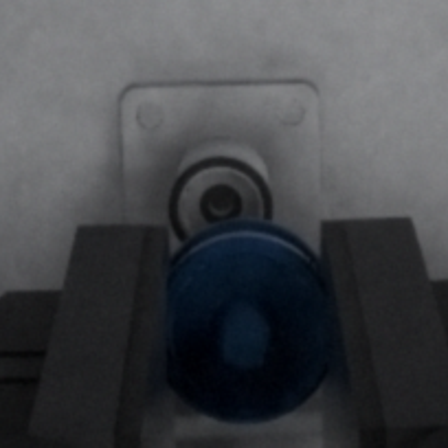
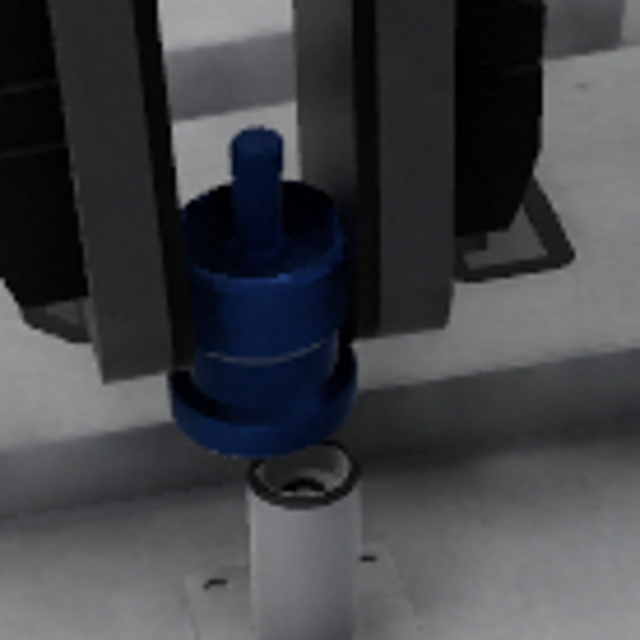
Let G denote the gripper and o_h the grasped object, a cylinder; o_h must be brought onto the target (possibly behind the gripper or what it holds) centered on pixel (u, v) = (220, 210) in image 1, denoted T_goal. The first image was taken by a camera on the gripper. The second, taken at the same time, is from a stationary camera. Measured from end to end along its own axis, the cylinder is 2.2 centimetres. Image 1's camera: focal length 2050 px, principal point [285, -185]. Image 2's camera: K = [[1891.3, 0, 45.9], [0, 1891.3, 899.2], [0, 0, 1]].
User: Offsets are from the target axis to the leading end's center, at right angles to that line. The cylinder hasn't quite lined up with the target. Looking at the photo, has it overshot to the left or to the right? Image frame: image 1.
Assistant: It has overshot to the right.
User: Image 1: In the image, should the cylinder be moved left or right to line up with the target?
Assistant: Left
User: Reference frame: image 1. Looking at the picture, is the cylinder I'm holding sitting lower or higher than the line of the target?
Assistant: lower
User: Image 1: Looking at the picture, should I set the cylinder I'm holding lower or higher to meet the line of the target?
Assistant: higher
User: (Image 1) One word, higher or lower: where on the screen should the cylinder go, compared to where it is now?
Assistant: higher
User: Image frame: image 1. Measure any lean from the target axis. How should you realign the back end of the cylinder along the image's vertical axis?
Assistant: Tilt it down
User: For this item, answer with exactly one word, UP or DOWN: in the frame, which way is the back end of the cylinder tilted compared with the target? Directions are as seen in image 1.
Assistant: UP
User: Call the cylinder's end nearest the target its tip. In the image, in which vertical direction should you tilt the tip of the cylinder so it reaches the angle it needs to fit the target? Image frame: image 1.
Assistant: Up
